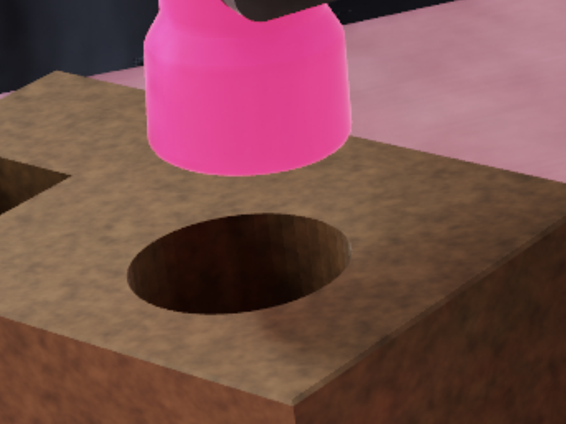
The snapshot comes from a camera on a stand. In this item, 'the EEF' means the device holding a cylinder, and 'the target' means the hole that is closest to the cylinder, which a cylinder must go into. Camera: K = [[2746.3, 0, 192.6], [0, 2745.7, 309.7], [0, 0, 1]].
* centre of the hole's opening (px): (238, 262)
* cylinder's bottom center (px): (250, 142)
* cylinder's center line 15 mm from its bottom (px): (244, 54)
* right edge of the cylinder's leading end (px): (350, 134)
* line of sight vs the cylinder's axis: 69 degrees
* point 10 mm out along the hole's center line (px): (231, 209)
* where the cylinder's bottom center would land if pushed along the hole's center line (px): (270, 296)
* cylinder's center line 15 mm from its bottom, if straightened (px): (239, 56)
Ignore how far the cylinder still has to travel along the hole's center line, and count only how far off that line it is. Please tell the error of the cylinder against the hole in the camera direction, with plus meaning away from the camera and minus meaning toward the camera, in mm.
-14.9 mm
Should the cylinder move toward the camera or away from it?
away
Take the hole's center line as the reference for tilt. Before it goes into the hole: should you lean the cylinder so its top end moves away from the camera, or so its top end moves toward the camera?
toward
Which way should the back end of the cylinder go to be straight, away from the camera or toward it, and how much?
Toward the camera, 2 degrees.
